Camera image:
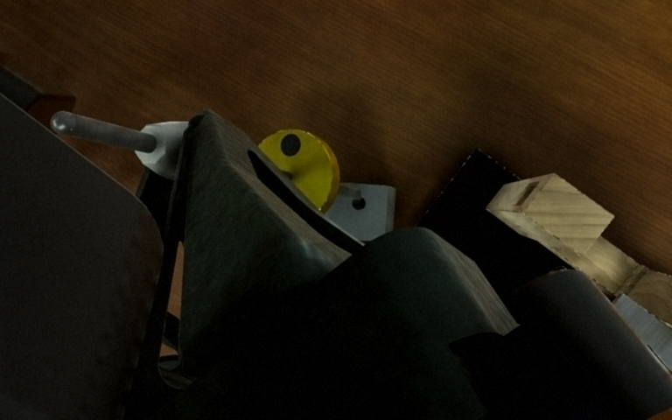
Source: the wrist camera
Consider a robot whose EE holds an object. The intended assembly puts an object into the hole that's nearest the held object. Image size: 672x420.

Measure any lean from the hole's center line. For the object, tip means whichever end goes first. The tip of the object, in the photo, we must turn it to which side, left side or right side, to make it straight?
left

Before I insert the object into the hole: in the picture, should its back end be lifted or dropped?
Dropped

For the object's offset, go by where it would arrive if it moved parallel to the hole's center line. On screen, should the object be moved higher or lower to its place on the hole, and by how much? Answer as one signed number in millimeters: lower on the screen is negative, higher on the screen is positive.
-3.5 mm

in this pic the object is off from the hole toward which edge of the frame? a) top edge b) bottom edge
a
